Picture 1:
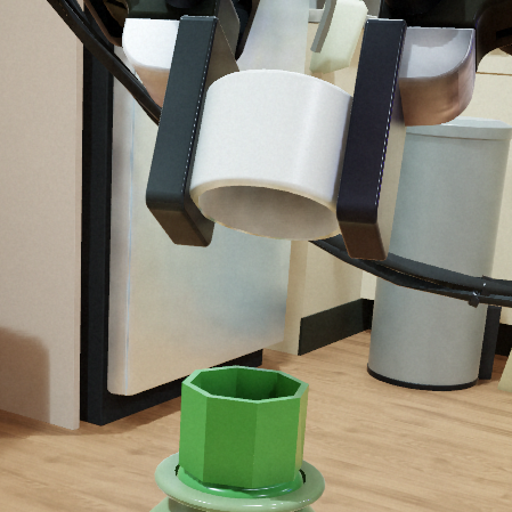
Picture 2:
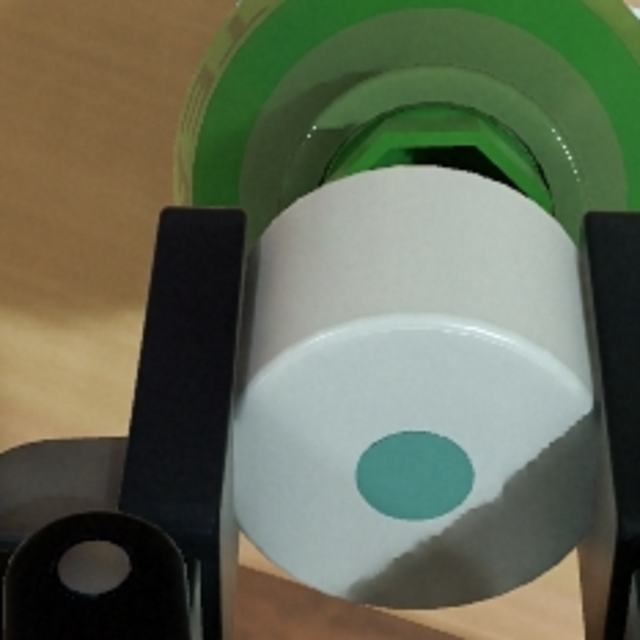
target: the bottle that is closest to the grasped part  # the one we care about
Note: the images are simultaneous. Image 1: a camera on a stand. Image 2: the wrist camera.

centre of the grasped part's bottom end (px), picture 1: [268, 213]
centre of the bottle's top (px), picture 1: [246, 383]
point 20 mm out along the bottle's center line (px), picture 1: [252, 280]
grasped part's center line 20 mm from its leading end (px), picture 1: [286, 110]
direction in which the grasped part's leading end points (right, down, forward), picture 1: [-0.16, 0.98, -0.12]
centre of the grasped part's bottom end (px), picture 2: [414, 310]
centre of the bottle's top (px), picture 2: [435, 248]
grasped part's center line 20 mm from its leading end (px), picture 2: [414, 470]
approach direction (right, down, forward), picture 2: [0.04, -0.16, 0.99]
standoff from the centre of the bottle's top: 32.4 mm
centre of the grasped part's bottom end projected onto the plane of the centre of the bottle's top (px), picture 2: [414, 251]
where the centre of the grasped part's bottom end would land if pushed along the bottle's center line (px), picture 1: [256, 384]
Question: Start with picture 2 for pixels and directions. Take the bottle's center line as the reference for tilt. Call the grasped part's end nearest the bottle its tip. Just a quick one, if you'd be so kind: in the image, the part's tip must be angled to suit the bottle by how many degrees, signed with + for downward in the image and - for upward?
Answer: +27°
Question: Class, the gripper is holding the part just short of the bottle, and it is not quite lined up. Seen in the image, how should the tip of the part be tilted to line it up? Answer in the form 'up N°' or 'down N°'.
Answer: down 27°
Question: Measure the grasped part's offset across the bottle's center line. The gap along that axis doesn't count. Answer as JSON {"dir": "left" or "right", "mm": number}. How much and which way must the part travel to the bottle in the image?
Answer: {"dir": "right", "mm": 2.0}
